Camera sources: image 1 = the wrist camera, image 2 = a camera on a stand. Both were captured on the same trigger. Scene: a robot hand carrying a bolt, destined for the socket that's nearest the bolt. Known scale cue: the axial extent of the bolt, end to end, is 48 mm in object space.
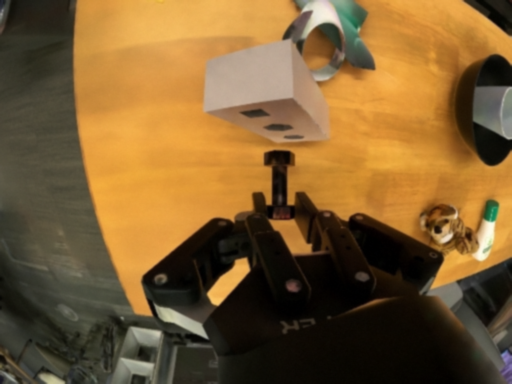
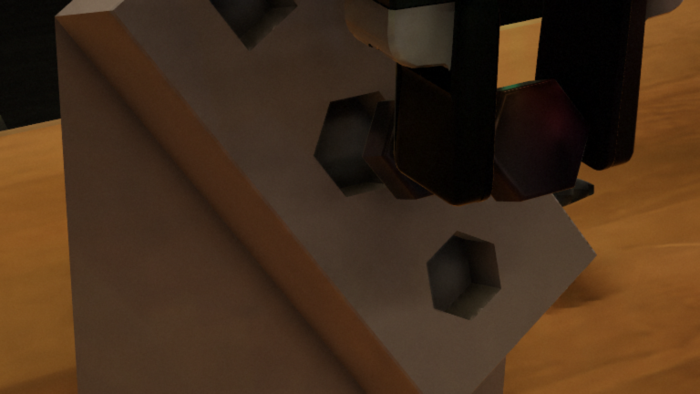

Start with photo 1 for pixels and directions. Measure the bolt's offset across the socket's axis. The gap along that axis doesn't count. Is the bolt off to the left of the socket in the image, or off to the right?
It's off to the right.
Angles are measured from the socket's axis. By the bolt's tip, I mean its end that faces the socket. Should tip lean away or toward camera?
toward
